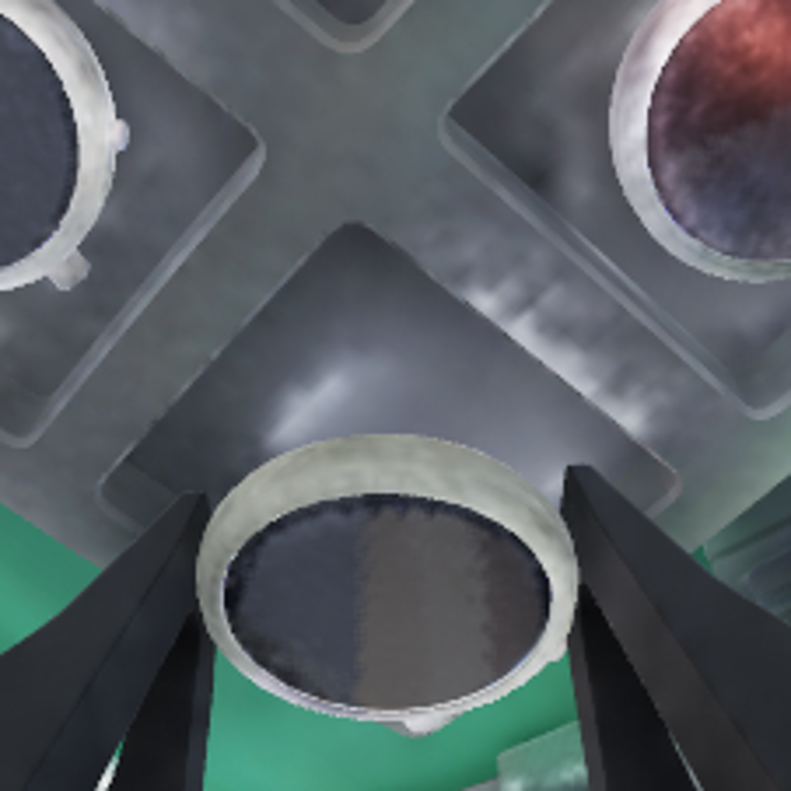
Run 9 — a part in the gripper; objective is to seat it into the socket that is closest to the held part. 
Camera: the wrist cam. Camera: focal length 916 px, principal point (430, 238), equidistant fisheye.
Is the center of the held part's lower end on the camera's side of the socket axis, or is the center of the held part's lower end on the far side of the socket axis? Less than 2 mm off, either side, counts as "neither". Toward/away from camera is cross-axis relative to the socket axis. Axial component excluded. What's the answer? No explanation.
camera's side
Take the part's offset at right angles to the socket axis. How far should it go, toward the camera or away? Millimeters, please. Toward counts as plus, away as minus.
-5 mm
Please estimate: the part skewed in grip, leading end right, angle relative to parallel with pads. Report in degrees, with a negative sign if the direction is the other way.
1.0
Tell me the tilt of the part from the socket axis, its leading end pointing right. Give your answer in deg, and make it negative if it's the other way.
0.5
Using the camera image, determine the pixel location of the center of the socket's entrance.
(386, 501)
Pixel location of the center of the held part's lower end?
(387, 570)
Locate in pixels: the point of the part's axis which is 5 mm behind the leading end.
(387, 599)
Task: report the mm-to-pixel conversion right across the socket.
7.0
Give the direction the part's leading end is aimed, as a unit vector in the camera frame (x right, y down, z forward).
[-0.03, -0.41, 0.91]
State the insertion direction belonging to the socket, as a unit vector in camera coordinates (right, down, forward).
[-0.03, -0.41, 0.91]
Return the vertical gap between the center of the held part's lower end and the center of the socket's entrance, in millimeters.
19 mm
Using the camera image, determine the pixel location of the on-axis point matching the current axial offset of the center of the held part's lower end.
(385, 598)
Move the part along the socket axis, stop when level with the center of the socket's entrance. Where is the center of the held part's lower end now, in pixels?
(388, 473)
